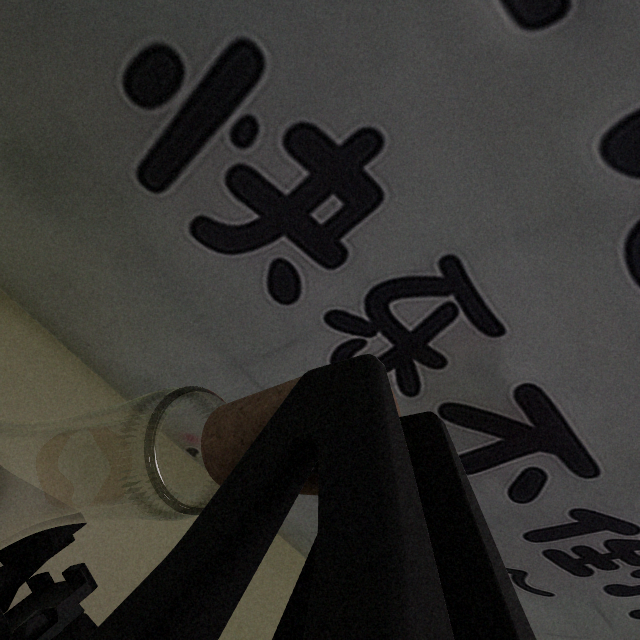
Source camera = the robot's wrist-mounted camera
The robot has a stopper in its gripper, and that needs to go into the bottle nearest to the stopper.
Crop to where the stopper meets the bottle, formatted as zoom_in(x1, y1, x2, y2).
zoom_in(60, 310, 310, 560)
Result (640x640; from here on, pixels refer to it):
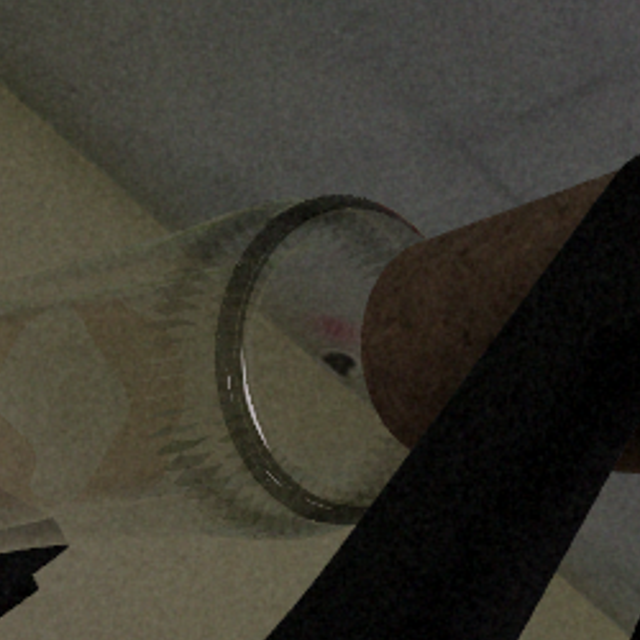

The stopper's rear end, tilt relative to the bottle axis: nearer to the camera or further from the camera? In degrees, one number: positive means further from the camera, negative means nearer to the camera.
0

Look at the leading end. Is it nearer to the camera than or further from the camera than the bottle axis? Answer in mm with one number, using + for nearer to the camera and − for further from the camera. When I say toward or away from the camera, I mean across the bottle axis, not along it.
+3.7

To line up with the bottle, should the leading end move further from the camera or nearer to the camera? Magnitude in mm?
3.7 mm further
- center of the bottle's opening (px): [363, 352]
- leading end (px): [438, 348]
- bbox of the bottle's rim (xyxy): [256, 225, 456, 485]
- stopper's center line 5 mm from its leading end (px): [483, 342]
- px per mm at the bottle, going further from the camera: 9.2
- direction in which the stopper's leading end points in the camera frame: [-0.78, 0.24, 0.58]
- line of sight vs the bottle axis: 40 degrees
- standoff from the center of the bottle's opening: 13.1 mm
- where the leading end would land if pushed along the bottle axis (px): [329, 365]
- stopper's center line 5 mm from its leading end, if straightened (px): [483, 341]
